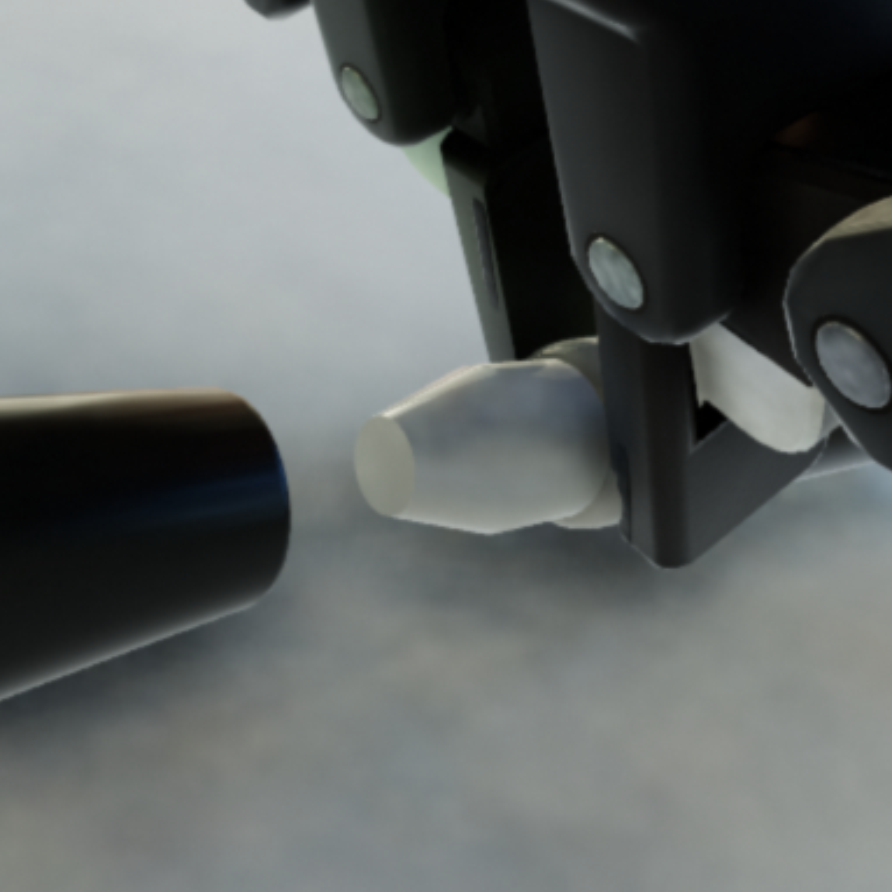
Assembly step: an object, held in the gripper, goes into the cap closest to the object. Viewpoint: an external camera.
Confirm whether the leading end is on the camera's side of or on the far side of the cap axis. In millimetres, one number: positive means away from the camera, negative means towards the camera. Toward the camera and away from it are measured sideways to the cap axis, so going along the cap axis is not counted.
-0.3
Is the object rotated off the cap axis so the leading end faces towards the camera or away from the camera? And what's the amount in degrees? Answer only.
away, 4°
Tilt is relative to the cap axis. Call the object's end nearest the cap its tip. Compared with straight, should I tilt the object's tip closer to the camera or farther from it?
Closer to the camera.
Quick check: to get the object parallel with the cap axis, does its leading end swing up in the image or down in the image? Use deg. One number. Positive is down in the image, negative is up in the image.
0
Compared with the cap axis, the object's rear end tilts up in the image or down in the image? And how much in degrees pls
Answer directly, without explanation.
0°
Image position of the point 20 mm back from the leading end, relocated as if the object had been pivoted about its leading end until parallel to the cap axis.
[549, 440]
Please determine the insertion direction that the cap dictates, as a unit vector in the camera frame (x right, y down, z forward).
[-0.57, 0.23, -0.79]
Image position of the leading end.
[383, 466]
